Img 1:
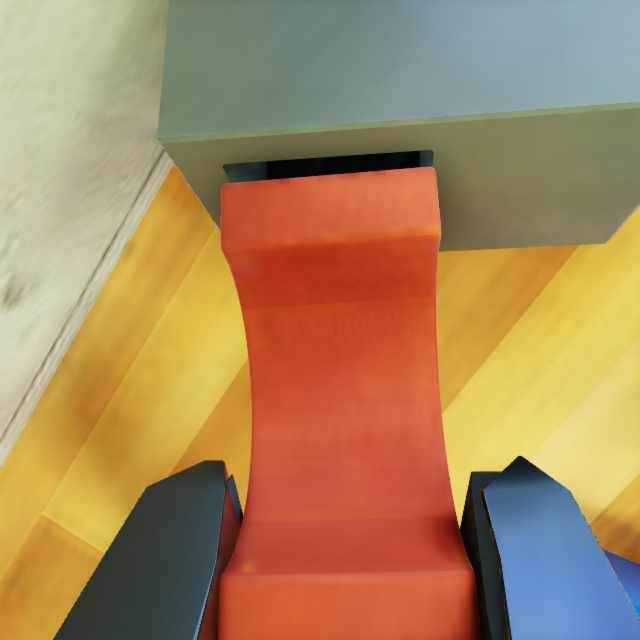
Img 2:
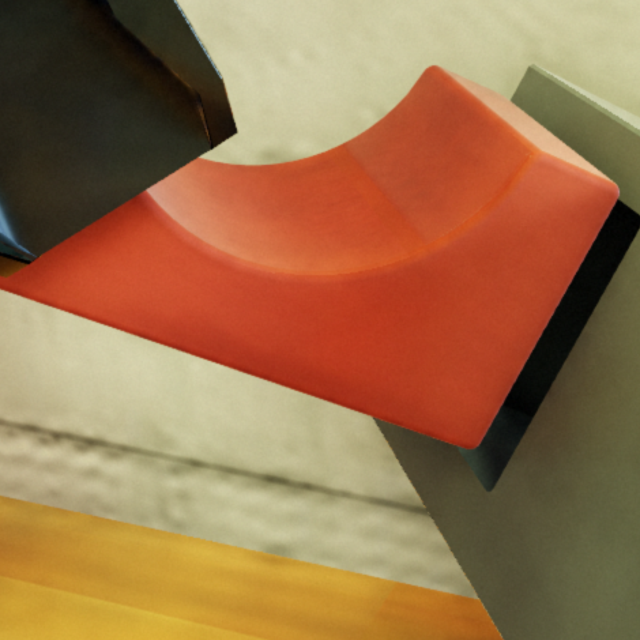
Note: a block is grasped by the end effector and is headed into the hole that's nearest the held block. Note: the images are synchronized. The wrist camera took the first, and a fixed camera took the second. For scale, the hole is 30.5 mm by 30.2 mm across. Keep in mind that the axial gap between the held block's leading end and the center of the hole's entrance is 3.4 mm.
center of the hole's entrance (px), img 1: [335, 206]
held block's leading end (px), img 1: [333, 217]
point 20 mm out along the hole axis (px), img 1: [336, 321]
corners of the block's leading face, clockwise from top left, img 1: [219, 180], [435, 162], [421, 245], [260, 257]
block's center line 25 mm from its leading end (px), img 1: [341, 371]
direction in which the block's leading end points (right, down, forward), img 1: [-0.04, -0.96, 0.27]
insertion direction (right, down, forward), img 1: [0.00, -0.96, 0.28]
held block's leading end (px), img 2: [493, 262]
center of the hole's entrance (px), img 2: [508, 297]
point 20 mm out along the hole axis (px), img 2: [343, 225]
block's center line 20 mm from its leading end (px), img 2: [326, 192]
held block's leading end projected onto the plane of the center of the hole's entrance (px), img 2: [520, 274]
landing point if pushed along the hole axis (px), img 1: [333, 198]

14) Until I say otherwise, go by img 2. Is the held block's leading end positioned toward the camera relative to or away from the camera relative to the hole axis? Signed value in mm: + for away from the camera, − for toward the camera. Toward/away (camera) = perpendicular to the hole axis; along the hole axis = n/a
-0.5

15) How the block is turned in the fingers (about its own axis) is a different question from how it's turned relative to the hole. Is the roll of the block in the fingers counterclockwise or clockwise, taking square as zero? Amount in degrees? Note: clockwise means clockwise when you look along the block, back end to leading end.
1° counterclockwise

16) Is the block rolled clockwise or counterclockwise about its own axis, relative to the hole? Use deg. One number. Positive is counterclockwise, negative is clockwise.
-1

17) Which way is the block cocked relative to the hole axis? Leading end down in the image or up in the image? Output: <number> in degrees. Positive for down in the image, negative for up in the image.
-1

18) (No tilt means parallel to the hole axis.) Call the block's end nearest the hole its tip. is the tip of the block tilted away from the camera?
yes

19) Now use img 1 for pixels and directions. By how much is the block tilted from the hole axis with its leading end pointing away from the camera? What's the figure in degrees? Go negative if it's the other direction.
-1

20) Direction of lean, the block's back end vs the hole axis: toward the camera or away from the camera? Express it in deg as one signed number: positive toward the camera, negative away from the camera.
-1
